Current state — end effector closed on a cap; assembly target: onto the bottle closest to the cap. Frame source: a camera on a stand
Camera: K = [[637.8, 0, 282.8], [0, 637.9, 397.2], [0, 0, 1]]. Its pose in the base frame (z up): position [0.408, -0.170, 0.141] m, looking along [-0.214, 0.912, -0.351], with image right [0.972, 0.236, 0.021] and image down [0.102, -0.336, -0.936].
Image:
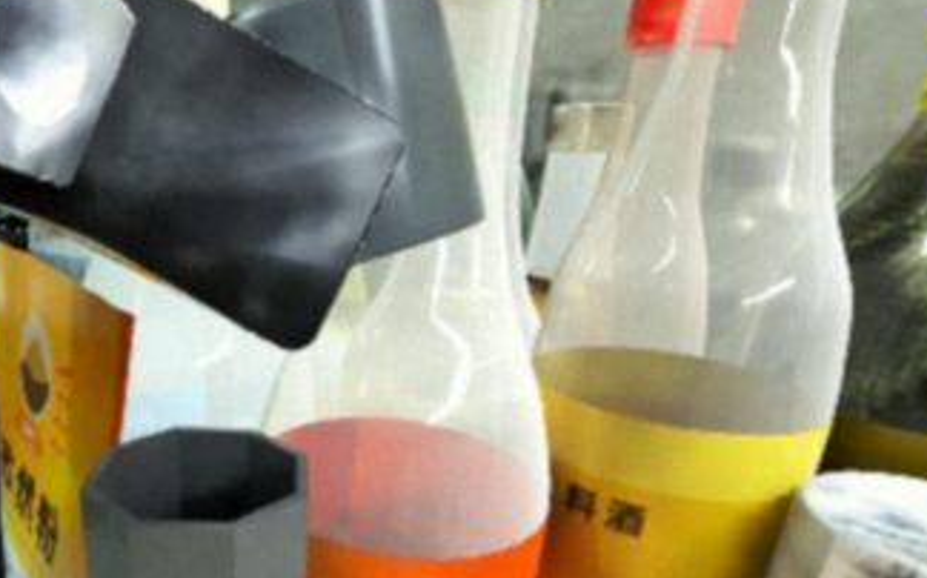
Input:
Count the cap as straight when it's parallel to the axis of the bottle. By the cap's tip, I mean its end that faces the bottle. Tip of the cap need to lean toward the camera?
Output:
No
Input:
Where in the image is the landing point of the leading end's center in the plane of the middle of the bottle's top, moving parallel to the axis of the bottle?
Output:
(333, 450)
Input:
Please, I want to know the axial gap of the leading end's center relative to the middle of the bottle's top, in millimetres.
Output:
25 mm
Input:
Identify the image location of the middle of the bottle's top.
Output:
(200, 470)
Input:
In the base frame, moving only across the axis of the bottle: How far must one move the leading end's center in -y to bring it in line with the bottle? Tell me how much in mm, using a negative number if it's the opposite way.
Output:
10
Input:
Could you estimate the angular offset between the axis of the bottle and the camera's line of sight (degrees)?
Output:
63 degrees
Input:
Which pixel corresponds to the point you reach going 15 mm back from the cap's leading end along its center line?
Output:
(310, 132)
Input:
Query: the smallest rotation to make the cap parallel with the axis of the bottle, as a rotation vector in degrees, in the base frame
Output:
[3, 18, 0]
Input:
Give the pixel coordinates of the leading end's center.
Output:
(343, 261)
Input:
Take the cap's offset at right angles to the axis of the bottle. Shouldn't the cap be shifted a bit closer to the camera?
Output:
Yes
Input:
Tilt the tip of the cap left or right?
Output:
Left
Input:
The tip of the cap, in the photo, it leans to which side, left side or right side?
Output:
right
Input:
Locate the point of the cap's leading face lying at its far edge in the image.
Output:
(335, 258)
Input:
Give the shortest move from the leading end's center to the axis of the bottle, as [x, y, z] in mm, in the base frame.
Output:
[-14.9, -10.2, 0.0]
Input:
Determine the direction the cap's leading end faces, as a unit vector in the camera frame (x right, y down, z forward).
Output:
[0.27, 0.94, 0.22]
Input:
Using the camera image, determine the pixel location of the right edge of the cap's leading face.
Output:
(482, 221)
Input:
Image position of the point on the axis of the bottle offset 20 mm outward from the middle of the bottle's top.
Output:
(195, 310)
